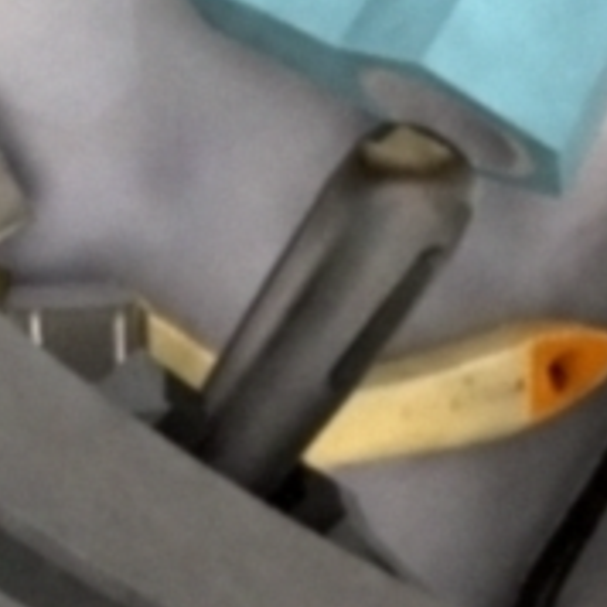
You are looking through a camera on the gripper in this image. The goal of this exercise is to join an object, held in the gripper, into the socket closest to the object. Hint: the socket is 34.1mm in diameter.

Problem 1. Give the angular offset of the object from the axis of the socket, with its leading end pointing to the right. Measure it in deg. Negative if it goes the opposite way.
1

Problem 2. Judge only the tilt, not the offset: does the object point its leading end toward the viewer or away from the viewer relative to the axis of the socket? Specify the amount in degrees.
toward, 1 degree

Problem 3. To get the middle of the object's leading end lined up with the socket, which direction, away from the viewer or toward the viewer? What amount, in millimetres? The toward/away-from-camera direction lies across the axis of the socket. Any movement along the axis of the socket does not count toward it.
Hard to tell from this view: somewhere between 0.0 mm and 11.0 mm away. A closer look or another angle would help.
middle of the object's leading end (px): (439, 137)
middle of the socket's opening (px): (444, 125)
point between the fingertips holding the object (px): (218, 444)
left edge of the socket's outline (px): (371, 83)
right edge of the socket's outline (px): (518, 166)
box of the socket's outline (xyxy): [371, 77, 520, 168]
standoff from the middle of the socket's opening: 3.9 mm
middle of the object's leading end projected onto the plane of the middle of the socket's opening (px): (449, 120)
